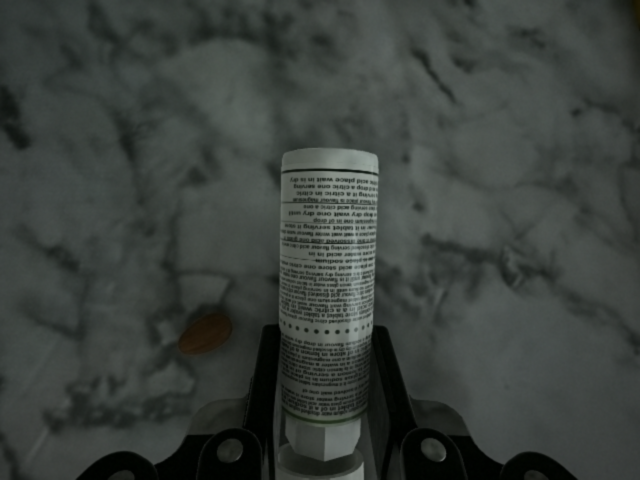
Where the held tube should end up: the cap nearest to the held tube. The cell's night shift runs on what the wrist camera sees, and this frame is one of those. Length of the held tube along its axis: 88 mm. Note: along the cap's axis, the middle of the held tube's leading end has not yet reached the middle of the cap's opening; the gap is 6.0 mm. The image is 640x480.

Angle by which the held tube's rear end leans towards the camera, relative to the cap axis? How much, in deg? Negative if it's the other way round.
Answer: +14
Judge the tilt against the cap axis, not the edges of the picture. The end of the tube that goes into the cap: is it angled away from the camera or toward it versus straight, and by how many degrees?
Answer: Away from the camera, 14°
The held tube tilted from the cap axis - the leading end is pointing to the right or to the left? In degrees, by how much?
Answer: 1 degree left
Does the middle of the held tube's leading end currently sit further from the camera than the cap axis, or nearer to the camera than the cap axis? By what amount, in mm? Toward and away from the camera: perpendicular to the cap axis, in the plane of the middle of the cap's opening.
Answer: 0.3 mm further
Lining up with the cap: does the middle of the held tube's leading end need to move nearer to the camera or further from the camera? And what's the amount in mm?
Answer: 0.3 mm nearer
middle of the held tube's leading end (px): (322, 435)
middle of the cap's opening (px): (317, 456)
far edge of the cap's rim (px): (318, 440)
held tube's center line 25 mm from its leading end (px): (324, 359)
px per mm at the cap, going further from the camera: 1.4
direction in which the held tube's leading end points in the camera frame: [-0.02, 1.00, 0.09]
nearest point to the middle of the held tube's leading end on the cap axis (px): (318, 435)
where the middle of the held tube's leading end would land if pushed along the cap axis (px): (322, 455)
